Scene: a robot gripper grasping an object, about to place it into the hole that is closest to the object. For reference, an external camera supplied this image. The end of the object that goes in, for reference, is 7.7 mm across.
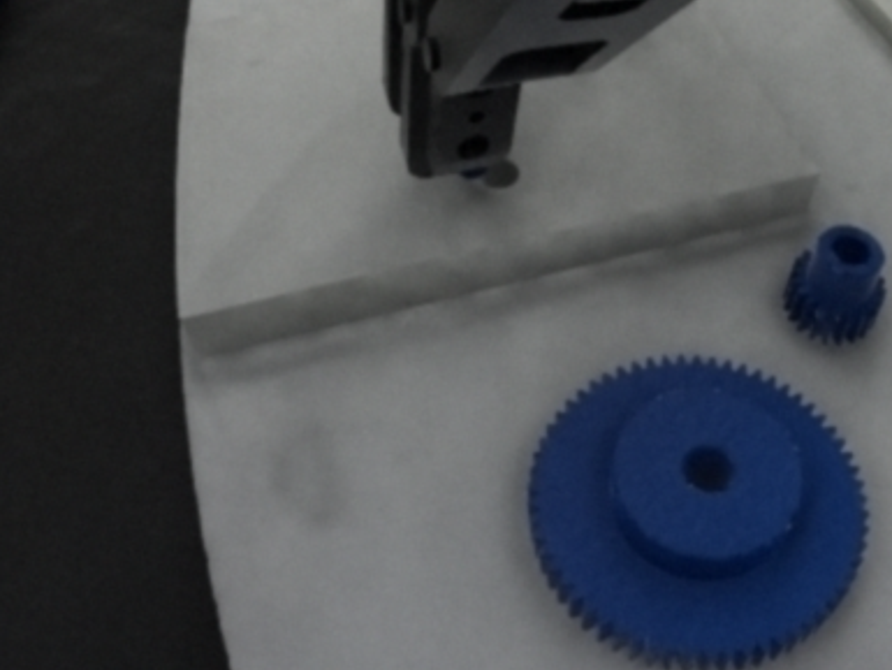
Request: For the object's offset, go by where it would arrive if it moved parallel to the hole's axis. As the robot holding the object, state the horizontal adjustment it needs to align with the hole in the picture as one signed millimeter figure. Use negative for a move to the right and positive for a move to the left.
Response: -6 mm
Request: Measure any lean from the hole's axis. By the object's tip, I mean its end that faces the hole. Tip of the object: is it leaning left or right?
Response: Right.
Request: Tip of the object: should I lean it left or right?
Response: Left.
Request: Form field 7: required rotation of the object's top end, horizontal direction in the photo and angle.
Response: Right, 8.6°
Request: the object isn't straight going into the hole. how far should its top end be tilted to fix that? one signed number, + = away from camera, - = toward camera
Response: +8.6°
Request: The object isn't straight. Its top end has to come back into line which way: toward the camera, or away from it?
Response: away
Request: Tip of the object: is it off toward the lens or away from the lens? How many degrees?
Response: Away from the lens, 8.6°
